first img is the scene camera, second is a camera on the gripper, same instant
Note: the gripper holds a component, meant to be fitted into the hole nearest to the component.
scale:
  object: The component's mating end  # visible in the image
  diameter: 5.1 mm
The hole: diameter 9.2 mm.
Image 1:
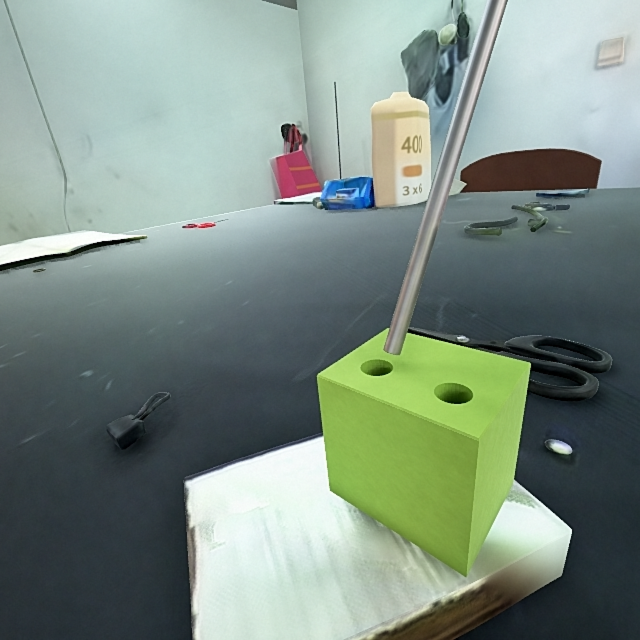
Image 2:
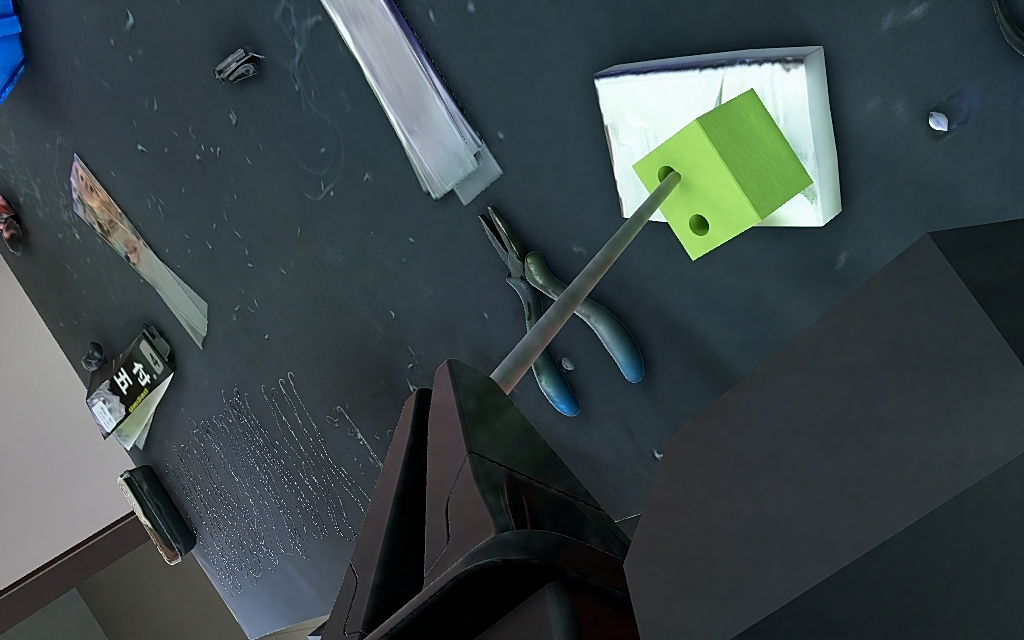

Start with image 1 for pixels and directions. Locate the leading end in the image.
[391, 352]

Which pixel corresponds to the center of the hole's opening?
[376, 367]

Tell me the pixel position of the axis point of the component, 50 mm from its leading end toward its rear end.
[445, 173]

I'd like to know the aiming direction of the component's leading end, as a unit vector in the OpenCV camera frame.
[-0.25, 0.95, 0.16]

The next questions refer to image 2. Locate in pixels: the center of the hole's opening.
[667, 177]

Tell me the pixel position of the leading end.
[674, 177]

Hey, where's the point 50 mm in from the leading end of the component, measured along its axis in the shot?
[649, 207]

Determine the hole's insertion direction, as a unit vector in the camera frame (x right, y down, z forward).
[0.64, -0.42, 0.65]

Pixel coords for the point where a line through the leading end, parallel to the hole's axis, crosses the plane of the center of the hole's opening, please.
[679, 175]

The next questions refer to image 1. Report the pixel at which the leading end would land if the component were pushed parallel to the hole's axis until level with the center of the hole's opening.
[391, 361]

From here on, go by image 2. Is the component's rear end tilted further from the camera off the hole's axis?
no

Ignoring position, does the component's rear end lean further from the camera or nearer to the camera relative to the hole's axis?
nearer

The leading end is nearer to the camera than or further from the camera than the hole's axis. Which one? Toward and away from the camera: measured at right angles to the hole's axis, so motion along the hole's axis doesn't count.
nearer

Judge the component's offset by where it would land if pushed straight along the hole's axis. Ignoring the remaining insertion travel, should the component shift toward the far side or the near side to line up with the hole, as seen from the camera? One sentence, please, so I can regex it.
It should shift toward the far side.
